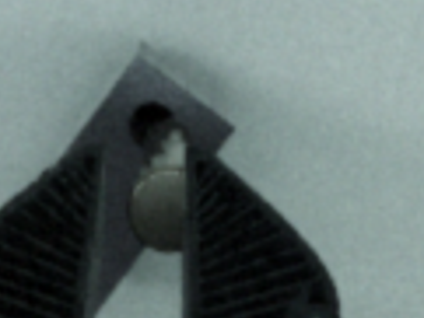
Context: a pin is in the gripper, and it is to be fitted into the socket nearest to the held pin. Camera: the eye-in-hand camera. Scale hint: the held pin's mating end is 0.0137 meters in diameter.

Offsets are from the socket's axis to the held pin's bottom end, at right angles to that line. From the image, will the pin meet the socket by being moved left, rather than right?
Yes
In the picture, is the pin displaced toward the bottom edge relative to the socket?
Yes
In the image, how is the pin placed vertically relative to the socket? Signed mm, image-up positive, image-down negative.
-2.0 mm
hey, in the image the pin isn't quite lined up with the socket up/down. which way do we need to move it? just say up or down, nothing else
up
